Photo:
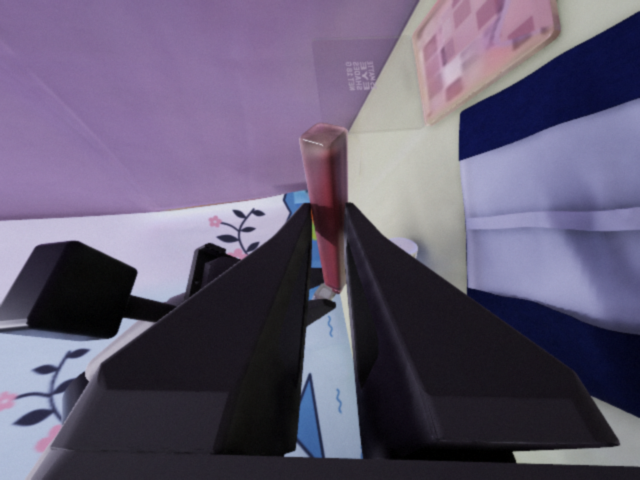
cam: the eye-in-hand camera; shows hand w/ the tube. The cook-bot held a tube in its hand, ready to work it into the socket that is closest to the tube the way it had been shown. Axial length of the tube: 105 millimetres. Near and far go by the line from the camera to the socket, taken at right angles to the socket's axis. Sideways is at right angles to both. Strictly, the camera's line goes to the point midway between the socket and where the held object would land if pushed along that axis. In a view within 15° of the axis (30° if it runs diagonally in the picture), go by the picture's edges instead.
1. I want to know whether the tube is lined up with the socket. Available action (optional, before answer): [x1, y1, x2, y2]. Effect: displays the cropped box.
[280, 250, 380, 350]
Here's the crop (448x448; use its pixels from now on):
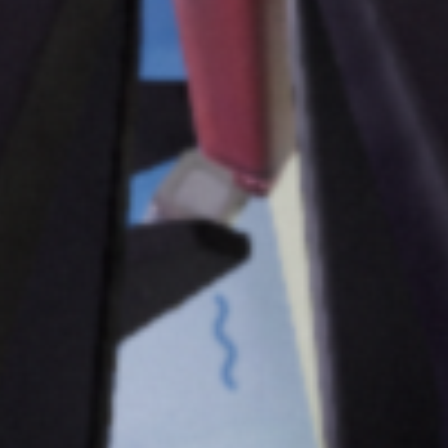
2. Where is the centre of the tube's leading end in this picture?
(257, 175)
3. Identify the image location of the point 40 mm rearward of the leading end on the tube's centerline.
(242, 21)
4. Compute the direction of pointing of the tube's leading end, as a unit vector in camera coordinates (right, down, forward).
[0.10, 0.62, 0.78]
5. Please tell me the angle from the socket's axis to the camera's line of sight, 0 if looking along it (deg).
21°
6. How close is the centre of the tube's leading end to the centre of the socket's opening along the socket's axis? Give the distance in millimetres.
2.8 mm
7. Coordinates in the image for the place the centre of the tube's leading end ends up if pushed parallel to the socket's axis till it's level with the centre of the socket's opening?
(253, 182)
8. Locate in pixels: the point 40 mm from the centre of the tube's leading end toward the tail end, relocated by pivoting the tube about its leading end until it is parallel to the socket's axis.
(329, 56)
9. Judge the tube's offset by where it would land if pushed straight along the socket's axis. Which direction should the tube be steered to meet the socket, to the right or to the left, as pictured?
It should be steered to the left.
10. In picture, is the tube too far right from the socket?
Yes
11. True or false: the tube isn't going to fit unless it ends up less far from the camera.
True
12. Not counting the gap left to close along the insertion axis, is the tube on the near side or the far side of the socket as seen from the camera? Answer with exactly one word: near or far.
far
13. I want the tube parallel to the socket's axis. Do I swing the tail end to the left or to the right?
Right
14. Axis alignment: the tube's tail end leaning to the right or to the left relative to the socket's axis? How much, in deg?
Left, 16°
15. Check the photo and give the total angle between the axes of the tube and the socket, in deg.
16°
